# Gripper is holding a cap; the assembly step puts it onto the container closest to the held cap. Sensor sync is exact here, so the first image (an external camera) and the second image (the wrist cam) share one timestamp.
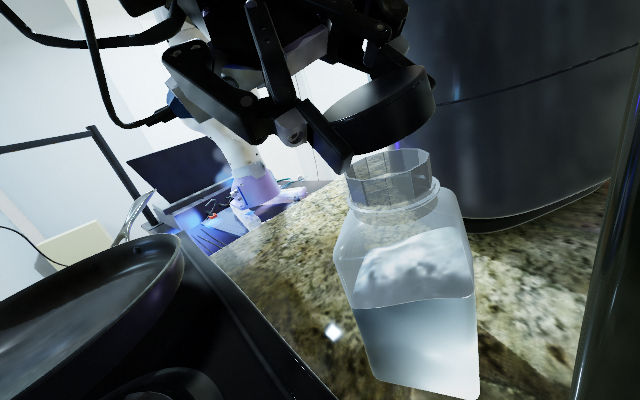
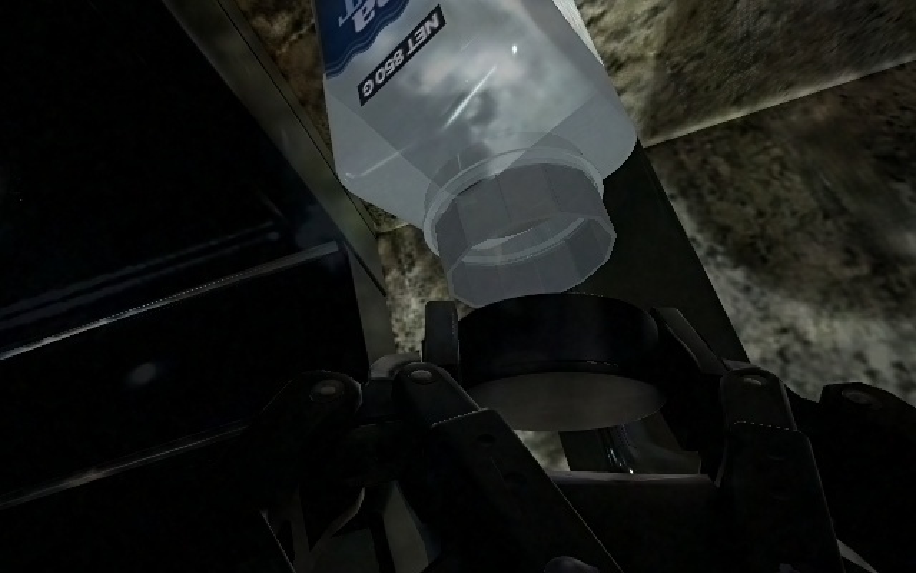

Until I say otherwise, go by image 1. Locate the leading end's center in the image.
(380, 127)

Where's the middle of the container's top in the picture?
(383, 162)

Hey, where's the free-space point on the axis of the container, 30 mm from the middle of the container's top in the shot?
(373, 111)

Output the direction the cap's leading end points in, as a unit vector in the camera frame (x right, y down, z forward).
[0.47, 0.74, 0.47]

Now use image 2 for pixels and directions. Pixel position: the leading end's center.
(552, 337)

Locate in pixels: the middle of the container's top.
(531, 266)

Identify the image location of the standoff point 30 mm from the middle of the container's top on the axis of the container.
(564, 363)

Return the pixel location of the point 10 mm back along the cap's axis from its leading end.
(554, 372)

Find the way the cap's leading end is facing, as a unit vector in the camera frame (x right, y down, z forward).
[0.02, -0.89, 0.46]

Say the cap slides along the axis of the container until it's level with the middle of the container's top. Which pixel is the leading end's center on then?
(530, 271)

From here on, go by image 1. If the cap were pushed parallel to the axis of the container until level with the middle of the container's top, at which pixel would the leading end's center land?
(387, 163)

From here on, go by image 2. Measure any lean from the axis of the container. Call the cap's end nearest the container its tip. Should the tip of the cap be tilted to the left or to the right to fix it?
The tip should be tilted to the left.

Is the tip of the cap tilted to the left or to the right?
The tip is tilted to the right.

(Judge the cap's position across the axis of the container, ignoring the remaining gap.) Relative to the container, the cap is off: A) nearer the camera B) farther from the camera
B

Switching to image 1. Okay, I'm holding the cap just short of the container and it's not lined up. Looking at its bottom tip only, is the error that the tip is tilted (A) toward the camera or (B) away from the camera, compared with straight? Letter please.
B
